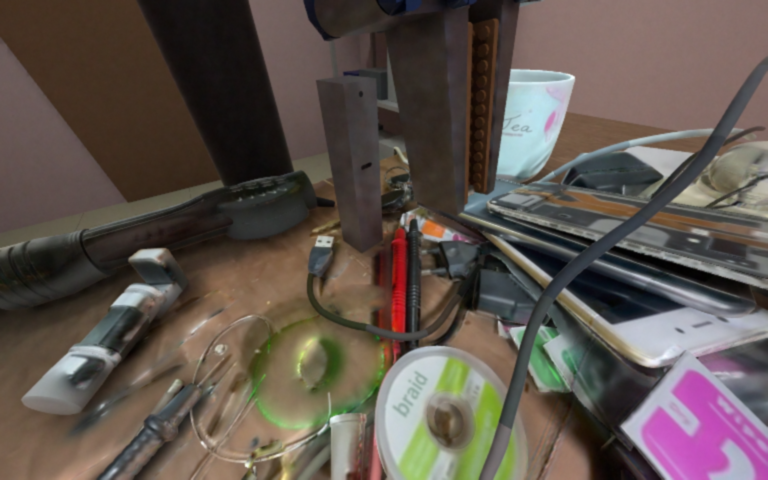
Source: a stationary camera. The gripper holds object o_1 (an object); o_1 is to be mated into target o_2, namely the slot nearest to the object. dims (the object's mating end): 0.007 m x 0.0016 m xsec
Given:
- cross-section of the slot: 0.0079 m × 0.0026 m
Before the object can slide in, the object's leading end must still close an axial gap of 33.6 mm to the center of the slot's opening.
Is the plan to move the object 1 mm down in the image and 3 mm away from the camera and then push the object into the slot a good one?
No. Swing the object's tail end 10.7° down in the image and 7.7° away from the camera, pivoting on its leading end. Turn it 9.2° counterclockwise, as seen from its tail end. Then make that move, and slide it straight in.

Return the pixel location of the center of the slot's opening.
(366, 166)

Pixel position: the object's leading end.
(410, 182)

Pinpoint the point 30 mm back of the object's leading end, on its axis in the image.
(467, 188)

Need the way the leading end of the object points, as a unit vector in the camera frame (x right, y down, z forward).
[-0.67, -0.25, 0.70]

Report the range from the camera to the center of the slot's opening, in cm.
14.7 cm

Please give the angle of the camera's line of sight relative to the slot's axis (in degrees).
45.0°

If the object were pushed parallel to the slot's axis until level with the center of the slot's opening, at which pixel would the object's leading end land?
(363, 163)

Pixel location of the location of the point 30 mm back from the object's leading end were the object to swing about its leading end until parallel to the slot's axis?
(466, 204)
